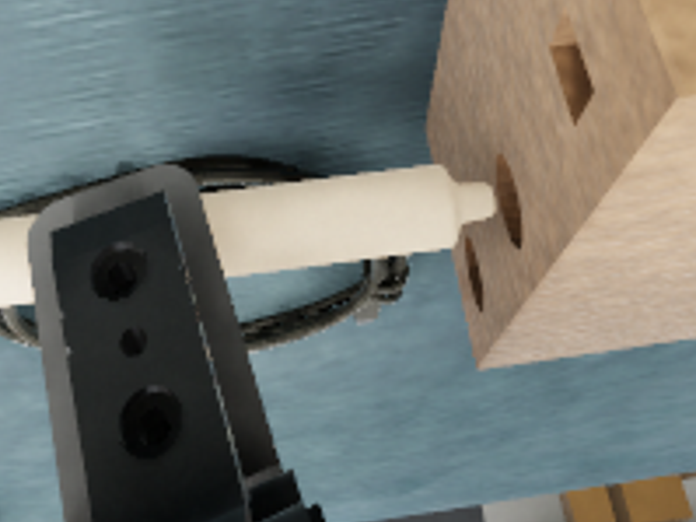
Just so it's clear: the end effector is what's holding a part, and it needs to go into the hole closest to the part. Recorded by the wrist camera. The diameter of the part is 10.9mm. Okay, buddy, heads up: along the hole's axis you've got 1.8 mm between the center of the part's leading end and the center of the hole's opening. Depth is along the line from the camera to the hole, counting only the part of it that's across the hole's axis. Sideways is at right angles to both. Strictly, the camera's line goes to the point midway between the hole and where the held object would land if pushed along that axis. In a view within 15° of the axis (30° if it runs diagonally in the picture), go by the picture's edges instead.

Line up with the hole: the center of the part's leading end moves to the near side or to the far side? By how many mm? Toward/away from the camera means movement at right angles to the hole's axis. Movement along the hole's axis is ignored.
Unclear from this view: probably between 10.0 mm to the near side and 0.0 mm. A closer look or another angle would help.
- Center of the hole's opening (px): (508, 199)
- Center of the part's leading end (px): (492, 199)
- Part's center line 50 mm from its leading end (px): (133, 244)
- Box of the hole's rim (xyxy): [495, 152, 522, 249]
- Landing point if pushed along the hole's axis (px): (505, 197)
